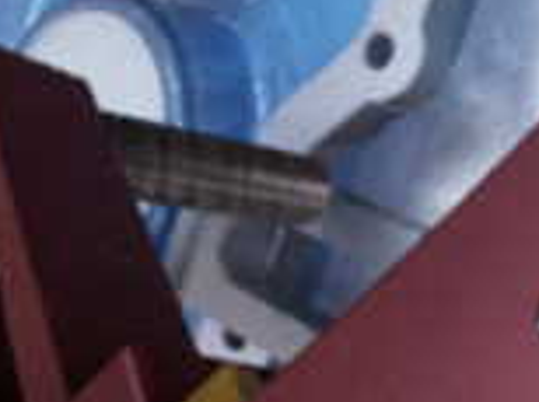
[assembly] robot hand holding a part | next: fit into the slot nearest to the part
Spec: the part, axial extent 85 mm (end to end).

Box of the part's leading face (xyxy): [276, 156, 330, 224]
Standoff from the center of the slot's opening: 12.6 mm
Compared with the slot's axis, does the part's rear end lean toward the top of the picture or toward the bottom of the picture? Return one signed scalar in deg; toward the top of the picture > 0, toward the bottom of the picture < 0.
-1
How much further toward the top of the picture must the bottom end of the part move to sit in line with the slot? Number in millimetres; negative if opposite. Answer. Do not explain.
-18.7
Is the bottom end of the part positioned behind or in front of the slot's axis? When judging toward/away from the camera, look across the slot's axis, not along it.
In front
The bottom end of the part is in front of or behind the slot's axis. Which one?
In front
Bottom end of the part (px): [303, 190]
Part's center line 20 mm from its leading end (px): [241, 179]
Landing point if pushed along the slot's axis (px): [337, 197]
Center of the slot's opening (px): [295, 274]
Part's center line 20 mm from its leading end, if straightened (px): [241, 177]
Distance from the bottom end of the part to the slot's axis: 20.5 mm
